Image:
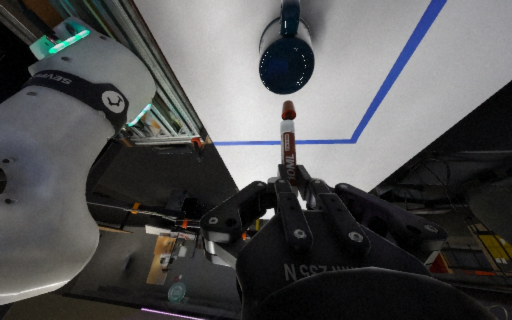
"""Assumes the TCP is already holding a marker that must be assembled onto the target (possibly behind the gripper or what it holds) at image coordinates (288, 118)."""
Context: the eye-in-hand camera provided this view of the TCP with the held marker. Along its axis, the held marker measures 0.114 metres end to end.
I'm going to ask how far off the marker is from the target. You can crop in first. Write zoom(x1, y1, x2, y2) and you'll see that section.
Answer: zoom(240, 90, 340, 190)
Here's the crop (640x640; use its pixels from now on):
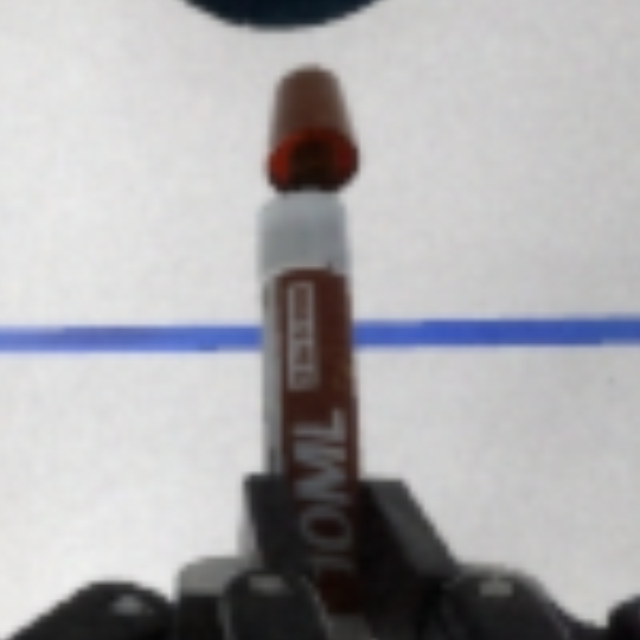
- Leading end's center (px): (301,215)
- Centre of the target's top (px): (313,184)
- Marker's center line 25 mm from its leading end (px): (306,328)
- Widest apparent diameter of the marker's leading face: 91 px
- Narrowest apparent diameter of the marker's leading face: 49 px
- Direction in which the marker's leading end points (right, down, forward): [0.03, -0.94, 0.33]
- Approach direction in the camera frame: [0.07, -0.83, 0.55]
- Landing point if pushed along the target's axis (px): (300,195)

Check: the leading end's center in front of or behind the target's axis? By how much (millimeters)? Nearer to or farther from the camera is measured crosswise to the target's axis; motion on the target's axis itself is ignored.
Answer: 2.5 mm behind

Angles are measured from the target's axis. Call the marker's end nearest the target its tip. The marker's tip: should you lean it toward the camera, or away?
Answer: away

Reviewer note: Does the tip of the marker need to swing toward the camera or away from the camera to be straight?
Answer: The tip needs to swing 14° away from the camera.
